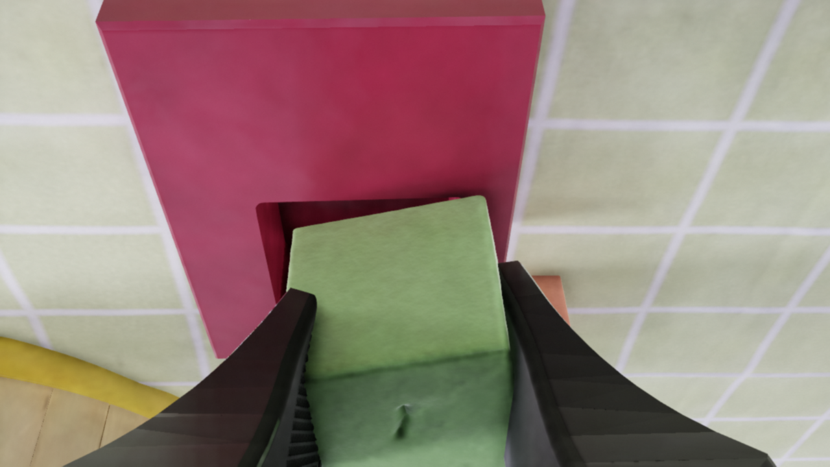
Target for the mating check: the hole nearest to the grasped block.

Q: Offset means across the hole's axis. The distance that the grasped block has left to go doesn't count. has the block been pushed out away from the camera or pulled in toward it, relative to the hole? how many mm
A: pulled in toward the camera, 5 mm
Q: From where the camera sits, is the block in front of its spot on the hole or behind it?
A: in front
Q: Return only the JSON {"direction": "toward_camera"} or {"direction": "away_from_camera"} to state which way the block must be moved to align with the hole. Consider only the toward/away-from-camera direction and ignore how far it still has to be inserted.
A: {"direction": "away_from_camera"}
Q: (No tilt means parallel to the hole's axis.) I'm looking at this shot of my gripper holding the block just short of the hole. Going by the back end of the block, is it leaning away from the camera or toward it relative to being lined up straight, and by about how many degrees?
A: Toward the camera, 5°
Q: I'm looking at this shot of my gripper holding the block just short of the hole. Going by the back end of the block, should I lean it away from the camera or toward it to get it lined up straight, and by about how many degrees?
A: Away from the camera, 5°
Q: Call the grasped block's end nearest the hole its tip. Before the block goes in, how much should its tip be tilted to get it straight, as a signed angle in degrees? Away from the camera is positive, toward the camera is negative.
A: -5°
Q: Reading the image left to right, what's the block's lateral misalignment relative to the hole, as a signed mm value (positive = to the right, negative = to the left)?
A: +9 mm
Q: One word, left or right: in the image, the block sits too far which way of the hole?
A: right
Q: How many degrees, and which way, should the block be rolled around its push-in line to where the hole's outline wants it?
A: 12° clockwise.
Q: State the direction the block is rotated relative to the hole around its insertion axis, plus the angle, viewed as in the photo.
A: counterclockwise, 12°
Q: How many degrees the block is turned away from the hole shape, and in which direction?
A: 12° counterclockwise
